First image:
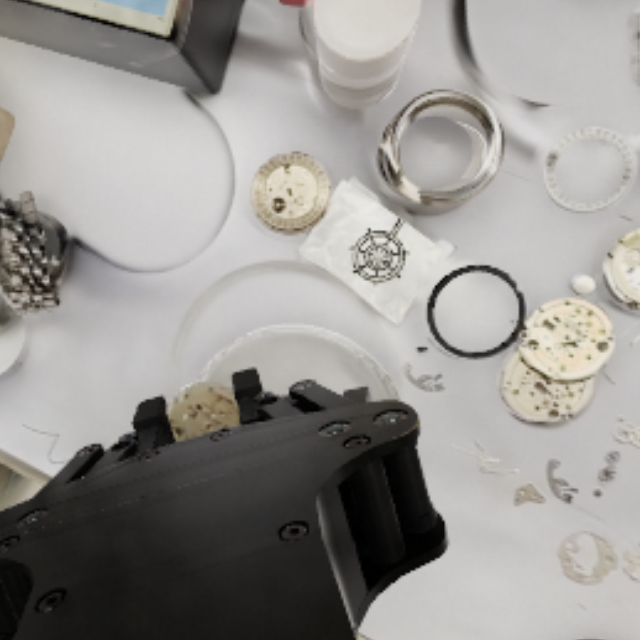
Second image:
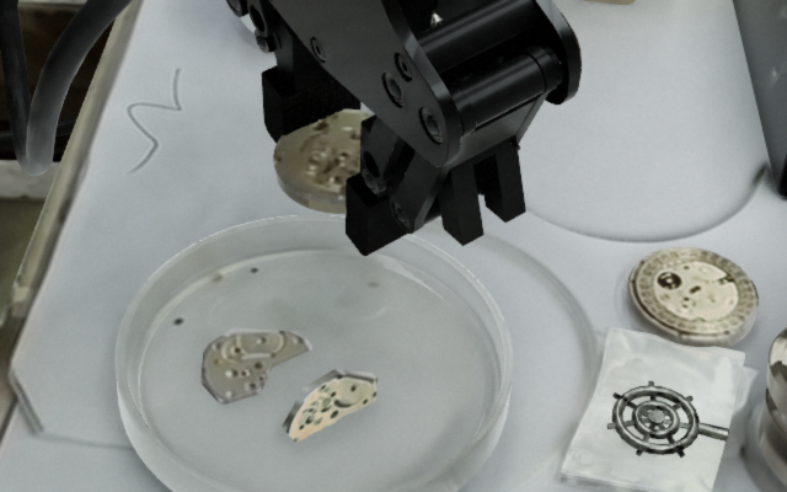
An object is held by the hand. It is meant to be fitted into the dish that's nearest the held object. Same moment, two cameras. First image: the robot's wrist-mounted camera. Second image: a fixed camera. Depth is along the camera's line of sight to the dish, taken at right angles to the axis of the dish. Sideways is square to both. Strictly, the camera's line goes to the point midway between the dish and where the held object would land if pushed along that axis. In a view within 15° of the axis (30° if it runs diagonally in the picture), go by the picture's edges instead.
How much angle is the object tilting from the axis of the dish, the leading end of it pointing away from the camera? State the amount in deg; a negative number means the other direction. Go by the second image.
3
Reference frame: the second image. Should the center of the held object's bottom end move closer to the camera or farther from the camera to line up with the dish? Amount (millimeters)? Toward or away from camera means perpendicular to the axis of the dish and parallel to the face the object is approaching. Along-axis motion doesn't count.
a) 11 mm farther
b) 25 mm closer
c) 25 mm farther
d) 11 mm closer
b
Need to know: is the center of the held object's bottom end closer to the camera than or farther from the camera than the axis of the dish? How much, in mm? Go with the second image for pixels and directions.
25 mm farther
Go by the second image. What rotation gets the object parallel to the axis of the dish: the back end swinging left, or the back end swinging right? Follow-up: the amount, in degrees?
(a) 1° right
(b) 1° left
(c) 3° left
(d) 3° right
d
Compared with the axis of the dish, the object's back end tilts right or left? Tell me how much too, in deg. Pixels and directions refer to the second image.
3° left
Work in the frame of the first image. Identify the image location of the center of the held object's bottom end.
[208, 423]
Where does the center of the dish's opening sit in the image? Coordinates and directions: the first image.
[291, 440]
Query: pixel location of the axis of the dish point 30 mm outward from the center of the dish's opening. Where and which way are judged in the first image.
[282, 472]
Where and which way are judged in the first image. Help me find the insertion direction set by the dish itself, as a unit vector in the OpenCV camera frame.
[0.20, -0.11, 0.97]
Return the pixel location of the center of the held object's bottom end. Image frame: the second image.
[343, 164]
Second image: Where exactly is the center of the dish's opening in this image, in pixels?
[315, 347]
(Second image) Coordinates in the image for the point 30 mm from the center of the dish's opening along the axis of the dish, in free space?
[318, 233]
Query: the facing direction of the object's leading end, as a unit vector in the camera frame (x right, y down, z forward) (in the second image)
[0.01, 0.69, 0.72]
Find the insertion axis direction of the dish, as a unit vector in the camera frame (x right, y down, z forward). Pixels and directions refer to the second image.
[-0.05, 0.72, 0.69]
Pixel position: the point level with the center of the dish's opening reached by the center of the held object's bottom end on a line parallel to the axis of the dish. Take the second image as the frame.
[339, 257]
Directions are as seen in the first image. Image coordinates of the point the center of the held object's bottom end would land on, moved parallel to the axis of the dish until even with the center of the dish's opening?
[225, 403]
